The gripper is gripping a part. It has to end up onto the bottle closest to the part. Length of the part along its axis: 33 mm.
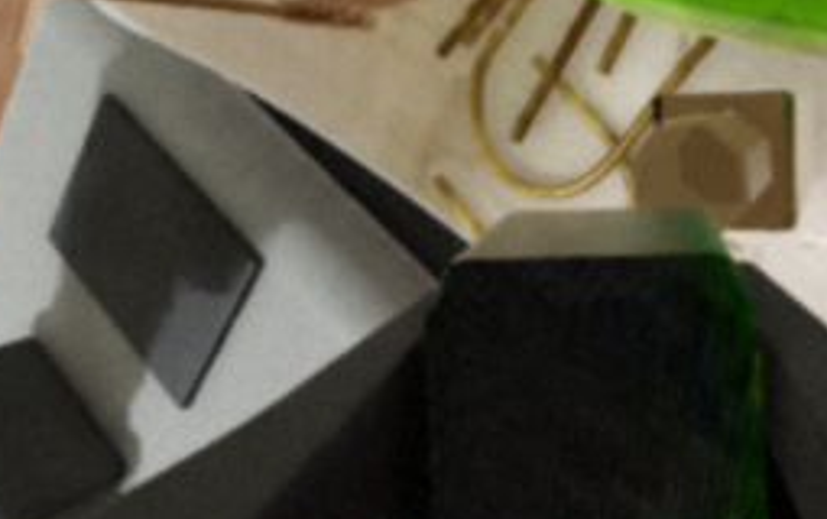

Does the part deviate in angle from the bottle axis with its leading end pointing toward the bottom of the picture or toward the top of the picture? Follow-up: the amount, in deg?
Down, 3 degrees
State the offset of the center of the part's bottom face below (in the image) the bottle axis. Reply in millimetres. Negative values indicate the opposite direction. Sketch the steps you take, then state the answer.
Leading end at (607, 327), bottle at (687, 179)
Gap along the axis ≈ 38.3 mm
Pushed straight on, it lands at (682, 255)
Its miss has a component of 75.6 px toward the bottom of the picture
Scale that way ≈ 5.37 px/mm
Offset = 75.6 / 5.37 = 14.1 mm
Answer: 14.1
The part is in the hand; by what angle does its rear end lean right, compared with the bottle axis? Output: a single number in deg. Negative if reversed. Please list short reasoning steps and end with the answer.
Leading end at (607, 327)
30 mm back along its center line: (595, 440)
If it were straight, that would be at (486, 444)
The difference has a component of 103.9 px right
At about 10.57 px/mm, that's 103.9 / 10.57 = 9.8 mm
Its rear end leans asin(9.8 / 30) = 19° that way, so its leading end points left
Answer: 19
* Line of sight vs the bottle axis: 17 degrees
